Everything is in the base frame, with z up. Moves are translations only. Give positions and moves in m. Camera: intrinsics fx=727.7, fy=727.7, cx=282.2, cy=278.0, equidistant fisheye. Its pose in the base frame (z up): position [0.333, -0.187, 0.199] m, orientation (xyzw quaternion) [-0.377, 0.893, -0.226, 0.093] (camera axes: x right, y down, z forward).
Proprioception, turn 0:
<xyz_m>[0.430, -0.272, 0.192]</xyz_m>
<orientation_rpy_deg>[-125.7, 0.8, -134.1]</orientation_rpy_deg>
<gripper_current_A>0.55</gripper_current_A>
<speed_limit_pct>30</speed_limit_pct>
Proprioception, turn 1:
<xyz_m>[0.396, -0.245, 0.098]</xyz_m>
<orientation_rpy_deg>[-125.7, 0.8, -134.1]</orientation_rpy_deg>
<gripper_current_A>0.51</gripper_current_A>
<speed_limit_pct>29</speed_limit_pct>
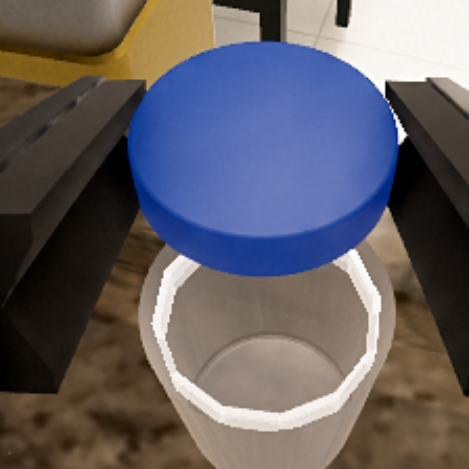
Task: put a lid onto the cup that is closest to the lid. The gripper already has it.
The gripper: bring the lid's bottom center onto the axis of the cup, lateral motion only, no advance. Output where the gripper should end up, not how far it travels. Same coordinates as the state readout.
[0.379, -0.229, 0.098]
